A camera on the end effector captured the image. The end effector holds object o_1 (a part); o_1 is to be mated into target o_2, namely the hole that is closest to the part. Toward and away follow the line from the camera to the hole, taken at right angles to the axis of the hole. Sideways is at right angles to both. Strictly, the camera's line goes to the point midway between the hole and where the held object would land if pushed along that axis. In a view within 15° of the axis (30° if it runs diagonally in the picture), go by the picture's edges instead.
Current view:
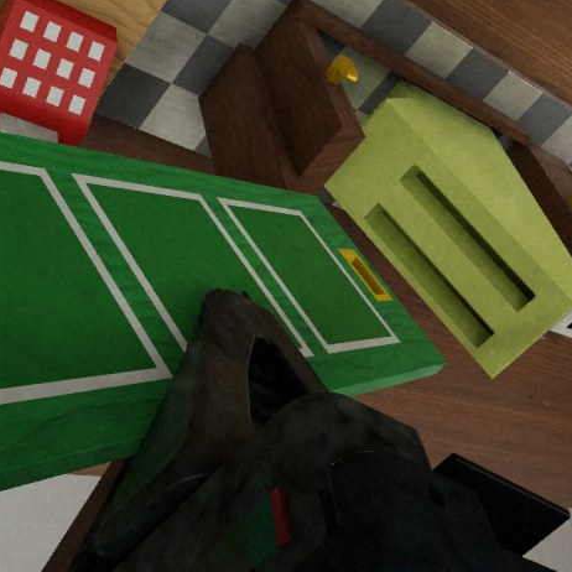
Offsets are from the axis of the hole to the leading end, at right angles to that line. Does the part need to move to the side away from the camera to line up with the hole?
Yes
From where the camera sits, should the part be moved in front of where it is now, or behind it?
behind
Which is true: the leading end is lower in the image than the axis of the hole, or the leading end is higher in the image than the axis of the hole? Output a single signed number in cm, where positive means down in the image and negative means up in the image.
-0.07
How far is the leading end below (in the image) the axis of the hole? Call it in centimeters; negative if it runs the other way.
-0.07
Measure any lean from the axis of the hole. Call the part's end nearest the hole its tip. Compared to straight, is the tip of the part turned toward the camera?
No
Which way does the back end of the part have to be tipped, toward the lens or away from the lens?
Away from the lens
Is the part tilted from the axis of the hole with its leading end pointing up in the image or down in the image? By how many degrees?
12 degrees down
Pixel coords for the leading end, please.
[372, 280]
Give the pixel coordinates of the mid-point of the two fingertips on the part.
[233, 320]
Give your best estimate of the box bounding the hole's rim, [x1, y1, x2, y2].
[398, 162, 536, 312]
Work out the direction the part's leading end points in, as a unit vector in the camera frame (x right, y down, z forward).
[0.41, 0.13, 0.90]
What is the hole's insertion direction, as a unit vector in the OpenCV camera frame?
[0.42, -0.10, 0.90]
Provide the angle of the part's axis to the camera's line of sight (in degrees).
26
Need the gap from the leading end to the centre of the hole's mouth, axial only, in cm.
9.69
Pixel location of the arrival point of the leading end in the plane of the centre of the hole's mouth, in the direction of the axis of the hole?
[468, 232]
